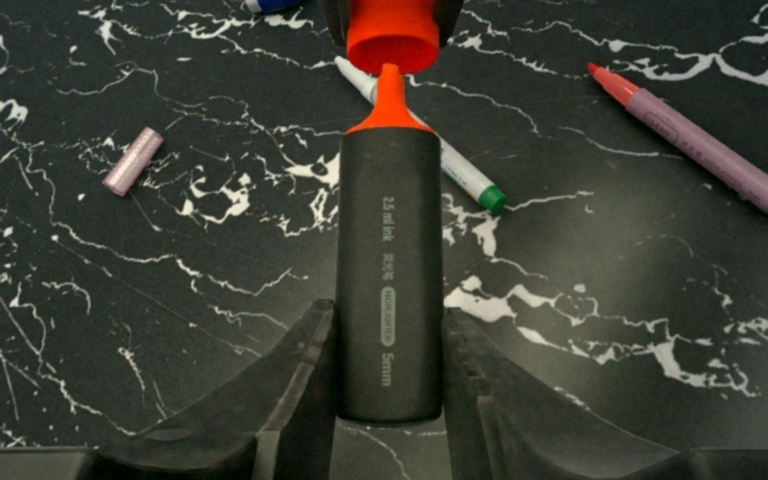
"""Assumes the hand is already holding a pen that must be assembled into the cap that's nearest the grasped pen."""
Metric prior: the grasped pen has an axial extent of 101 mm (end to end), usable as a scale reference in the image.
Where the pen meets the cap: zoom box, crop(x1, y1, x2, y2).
crop(300, 0, 490, 190)
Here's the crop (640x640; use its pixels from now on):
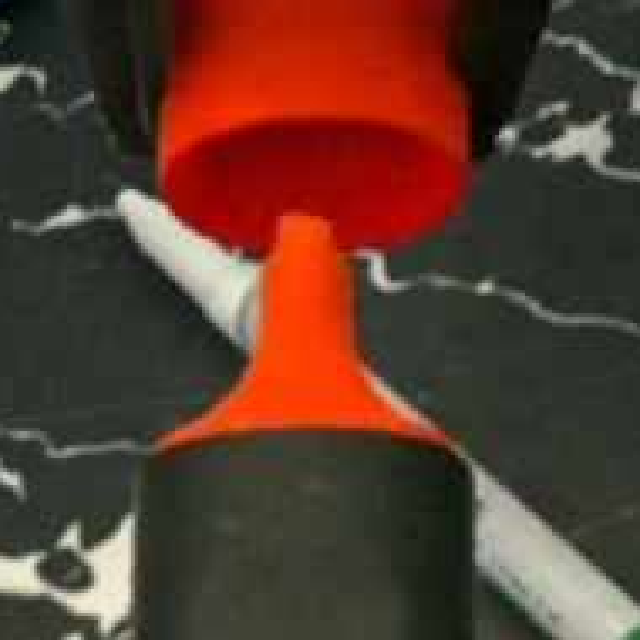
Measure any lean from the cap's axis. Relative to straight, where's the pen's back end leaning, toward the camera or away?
It's leaning away from the camera.
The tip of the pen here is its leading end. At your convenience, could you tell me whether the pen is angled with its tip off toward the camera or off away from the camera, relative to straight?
Toward
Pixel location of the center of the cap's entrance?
[311, 187]
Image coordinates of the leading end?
[304, 213]
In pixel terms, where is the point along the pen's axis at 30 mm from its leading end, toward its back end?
[302, 512]
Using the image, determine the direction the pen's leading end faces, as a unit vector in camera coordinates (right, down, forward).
[0.01, -0.92, 0.39]
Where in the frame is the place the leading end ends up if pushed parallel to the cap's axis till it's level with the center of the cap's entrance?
[305, 188]
